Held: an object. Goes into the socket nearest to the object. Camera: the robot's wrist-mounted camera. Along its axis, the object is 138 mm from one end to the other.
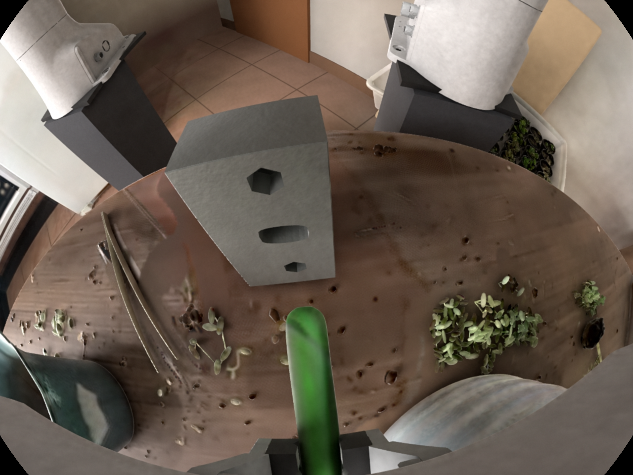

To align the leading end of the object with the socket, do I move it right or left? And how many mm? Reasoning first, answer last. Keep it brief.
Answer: Leading end at (304, 307), socket at (283, 234)
Gap along the axis ≈ 30.9 mm
Pushed straight in, it lands at (299, 240)
Its miss has a component of 15.1 px right
Scale that way ≈ 2.32 px/mm
Offset = 15.1 / 2.32 = 6.5 mm
Answer: left, 6.5 mm
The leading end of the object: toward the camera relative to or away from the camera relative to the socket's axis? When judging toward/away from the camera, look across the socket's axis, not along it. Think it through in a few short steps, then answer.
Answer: Leading end at (304, 307), socket at (283, 234)
Gap along the axis ≈ 30.9 mm
Pushed straight in, it lands at (299, 240)
Its miss has a component of 5.9 px away from the camera
Scale that way ≈ 1.26 px/mm
Offset = 5.9 / 1.26 = 4.7 mm
Answer: away
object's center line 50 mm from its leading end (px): (316, 438)
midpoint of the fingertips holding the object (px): (320, 452)
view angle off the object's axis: 73 deg
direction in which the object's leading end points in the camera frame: [-0.10, -0.84, 0.54]
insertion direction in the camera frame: [-0.09, -0.84, 0.53]
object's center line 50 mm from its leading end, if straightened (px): (316, 438)
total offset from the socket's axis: 8.1 mm
